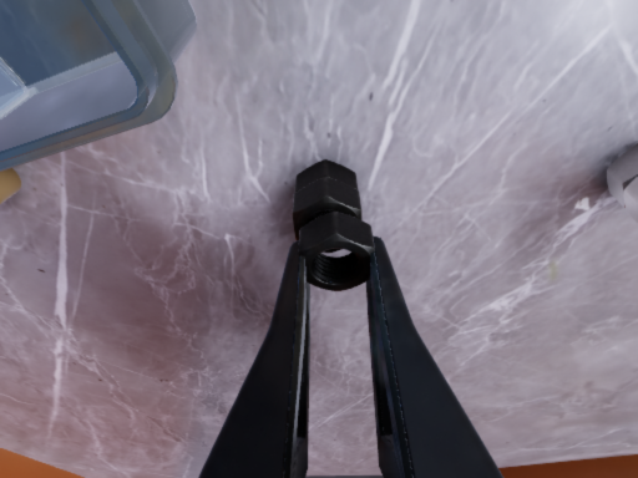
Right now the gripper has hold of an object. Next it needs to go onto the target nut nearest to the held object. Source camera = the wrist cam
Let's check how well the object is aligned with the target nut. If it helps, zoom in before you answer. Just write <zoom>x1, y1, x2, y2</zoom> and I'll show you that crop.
<zoom>230, 150, 400, 320</zoom>
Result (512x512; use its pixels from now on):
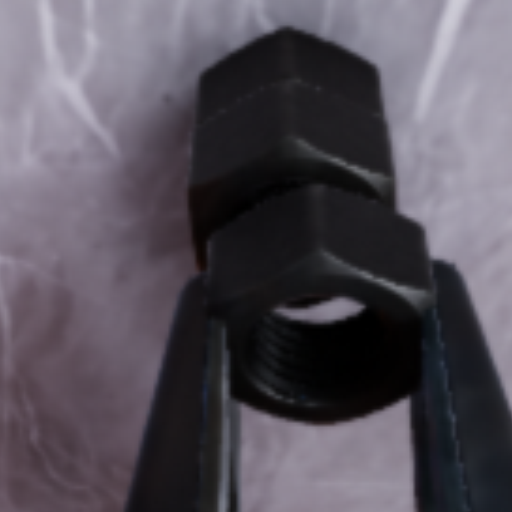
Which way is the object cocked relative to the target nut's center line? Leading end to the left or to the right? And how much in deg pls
0°
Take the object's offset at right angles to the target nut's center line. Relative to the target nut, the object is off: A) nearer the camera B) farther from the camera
B
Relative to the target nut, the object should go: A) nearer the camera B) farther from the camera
A
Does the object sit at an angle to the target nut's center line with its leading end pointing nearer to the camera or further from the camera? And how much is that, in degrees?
1° further
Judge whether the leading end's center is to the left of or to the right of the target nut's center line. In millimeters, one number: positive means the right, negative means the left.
2.6
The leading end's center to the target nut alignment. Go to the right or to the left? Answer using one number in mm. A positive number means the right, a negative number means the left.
-2.6
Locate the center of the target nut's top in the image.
(294, 236)
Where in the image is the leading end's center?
(318, 269)
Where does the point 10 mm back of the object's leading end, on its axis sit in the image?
(321, 333)
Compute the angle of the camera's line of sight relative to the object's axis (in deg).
43
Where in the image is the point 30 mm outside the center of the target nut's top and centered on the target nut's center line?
(300, 448)
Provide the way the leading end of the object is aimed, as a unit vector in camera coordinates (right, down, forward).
[0.00, -0.68, 0.74]
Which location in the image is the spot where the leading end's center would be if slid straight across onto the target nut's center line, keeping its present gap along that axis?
(294, 257)
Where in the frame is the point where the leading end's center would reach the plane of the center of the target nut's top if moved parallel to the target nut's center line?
(317, 248)
